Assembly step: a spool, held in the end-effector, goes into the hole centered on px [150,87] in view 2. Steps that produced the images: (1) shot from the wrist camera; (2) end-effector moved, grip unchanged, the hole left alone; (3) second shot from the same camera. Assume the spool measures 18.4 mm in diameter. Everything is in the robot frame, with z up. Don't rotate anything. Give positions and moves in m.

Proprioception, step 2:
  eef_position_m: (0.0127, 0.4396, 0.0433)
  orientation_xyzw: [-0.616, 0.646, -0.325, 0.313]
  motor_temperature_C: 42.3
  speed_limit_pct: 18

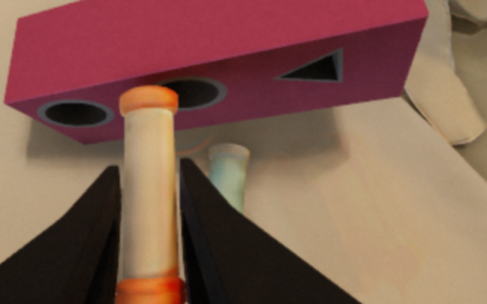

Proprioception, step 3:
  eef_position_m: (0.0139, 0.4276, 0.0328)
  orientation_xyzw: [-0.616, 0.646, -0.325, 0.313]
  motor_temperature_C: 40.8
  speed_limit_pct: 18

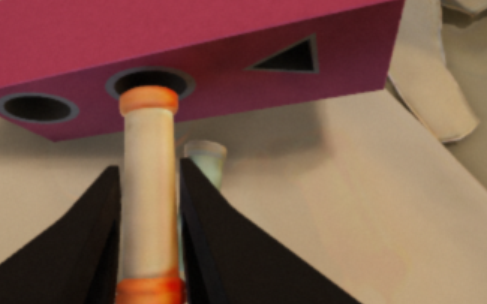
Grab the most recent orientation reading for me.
[-0.616, 0.646, -0.325, 0.313]
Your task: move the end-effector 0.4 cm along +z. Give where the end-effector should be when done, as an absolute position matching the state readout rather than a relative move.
(0.0139, 0.4276, 0.0368)
